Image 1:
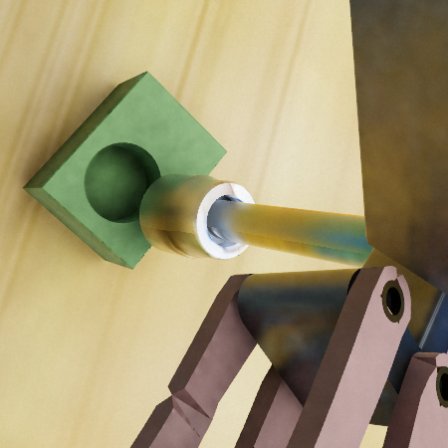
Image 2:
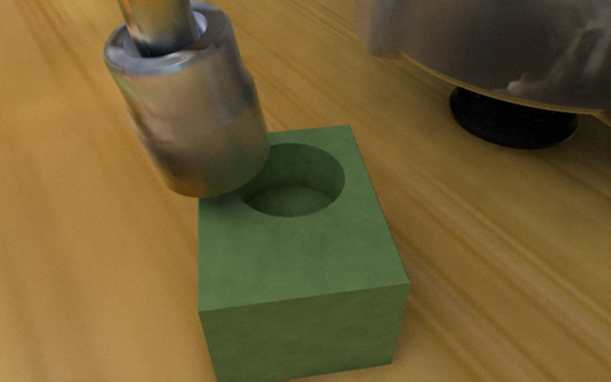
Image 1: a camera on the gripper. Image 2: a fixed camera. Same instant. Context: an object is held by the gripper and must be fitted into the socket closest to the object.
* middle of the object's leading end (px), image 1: (172, 212)
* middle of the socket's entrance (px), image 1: (123, 182)
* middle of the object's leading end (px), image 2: (214, 154)
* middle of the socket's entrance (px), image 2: (289, 177)
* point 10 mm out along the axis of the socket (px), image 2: (288, 149)
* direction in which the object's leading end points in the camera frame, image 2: [0.15, 0.65, 0.74]
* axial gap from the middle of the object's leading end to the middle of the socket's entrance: 12.1 mm
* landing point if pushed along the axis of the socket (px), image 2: (220, 188)
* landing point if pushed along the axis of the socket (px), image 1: (161, 211)

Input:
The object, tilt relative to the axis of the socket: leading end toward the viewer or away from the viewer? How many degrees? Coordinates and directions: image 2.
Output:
away, 5°

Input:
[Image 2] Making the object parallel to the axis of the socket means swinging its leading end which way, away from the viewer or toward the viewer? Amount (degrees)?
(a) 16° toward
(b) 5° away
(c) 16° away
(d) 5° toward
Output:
d

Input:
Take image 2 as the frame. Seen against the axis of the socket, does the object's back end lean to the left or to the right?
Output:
left

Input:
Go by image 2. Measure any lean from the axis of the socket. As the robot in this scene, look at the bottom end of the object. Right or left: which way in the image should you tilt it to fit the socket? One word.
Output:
left

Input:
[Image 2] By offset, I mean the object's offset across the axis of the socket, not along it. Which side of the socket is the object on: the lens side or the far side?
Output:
the lens side
